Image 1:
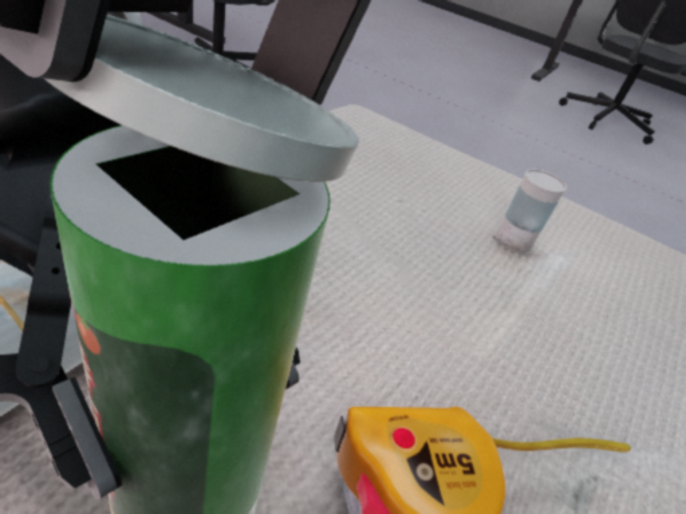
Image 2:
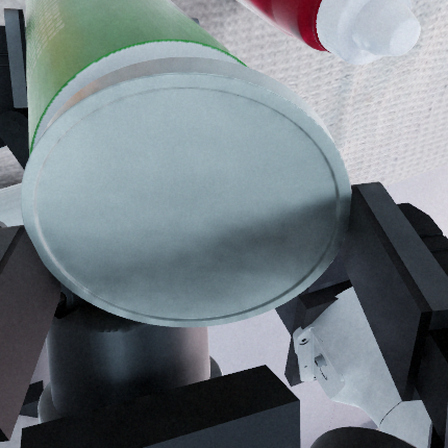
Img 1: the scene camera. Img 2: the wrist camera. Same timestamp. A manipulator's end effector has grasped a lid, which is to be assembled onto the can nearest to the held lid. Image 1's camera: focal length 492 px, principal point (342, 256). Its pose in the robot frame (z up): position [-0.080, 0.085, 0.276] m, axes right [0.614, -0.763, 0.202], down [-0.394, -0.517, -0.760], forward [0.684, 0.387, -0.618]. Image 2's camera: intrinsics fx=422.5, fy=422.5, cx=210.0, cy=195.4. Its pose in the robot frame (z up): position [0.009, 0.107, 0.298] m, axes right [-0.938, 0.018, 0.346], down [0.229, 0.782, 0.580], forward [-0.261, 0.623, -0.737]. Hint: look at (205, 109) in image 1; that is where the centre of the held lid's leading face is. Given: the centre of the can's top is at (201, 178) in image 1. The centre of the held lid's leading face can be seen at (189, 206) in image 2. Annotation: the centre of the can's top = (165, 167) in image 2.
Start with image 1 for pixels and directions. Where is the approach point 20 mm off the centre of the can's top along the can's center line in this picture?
(203, 102)
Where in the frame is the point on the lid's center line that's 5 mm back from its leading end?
(211, 87)
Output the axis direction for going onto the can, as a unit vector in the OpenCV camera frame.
[-0.20, 0.76, 0.62]
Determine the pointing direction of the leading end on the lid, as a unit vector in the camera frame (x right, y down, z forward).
[-0.40, 0.83, 0.37]
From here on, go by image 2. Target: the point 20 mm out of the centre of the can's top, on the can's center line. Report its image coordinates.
(188, 214)
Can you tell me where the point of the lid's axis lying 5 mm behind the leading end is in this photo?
(189, 220)
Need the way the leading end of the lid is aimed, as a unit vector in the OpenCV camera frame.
[-0.03, -0.61, 0.80]
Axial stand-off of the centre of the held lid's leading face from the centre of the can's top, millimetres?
19 mm
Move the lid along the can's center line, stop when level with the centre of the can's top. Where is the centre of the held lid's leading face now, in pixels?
(166, 163)
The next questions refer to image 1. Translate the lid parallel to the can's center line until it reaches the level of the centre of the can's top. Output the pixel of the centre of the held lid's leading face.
(203, 181)
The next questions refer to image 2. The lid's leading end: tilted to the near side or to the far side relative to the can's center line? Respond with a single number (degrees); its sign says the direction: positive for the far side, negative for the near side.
7
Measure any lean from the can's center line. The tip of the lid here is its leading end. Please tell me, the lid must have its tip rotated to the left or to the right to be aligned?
To the left.
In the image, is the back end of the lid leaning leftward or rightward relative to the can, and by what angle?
Leftward, 17°
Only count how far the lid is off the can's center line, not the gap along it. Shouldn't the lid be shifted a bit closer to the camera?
No
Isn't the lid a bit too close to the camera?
Yes
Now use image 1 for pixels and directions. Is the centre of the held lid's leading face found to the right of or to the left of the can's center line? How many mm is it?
0 mm
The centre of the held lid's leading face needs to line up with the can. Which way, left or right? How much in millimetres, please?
0 mm
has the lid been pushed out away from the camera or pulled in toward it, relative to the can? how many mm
pulled in toward the camera, 1 mm
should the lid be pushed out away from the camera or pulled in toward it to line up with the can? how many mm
pushed out away from the camera, 1 mm
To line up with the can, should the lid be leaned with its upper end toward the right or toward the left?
Its upper end should be leaned toward the left.
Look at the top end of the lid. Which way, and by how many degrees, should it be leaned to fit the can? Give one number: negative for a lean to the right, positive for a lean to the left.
+15°
